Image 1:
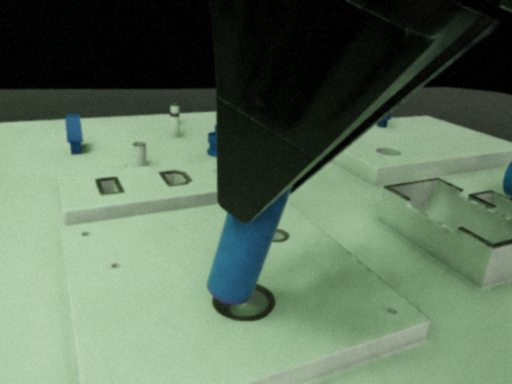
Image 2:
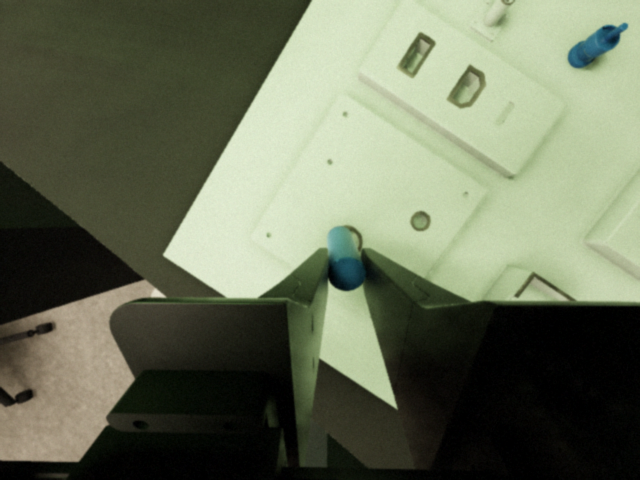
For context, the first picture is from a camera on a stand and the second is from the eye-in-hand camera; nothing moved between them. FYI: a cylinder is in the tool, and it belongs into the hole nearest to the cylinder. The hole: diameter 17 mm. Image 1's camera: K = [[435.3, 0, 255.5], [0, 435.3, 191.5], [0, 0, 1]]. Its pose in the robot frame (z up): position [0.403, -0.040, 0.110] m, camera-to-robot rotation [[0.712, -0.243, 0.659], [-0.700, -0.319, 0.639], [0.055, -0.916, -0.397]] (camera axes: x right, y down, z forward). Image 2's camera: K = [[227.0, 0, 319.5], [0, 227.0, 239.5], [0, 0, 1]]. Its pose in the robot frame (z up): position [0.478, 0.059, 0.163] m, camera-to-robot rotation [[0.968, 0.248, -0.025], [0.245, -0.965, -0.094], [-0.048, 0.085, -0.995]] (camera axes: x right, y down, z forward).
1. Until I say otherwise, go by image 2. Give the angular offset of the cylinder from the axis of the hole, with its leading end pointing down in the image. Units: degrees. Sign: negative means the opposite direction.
-13.6
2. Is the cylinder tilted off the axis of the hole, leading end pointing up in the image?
yes
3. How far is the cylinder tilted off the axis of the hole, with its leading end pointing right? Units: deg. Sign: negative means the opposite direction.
-1.5
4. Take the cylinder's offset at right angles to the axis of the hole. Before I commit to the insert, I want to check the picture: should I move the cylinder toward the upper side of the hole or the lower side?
Move it toward the lower side in the picture.
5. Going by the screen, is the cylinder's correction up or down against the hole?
The correction is down on the screen.
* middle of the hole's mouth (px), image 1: (244, 300)
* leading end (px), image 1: (229, 288)
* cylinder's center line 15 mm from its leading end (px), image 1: (240, 254)
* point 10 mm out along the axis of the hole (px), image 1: (245, 276)
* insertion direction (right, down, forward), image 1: [-0.06, 0.92, 0.40]
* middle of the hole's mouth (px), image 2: (345, 242)
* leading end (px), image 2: (339, 238)
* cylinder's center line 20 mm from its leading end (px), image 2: (341, 249)
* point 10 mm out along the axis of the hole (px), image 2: (346, 244)
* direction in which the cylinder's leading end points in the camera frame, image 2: [0.02, -0.32, 0.95]
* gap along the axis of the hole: 6.1 mm
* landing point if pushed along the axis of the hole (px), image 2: (339, 237)
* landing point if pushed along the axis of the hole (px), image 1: (229, 303)
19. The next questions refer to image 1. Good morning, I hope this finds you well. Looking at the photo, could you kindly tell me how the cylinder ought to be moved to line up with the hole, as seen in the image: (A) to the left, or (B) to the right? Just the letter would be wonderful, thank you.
B
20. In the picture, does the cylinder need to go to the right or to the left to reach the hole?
It needs to go to the right.
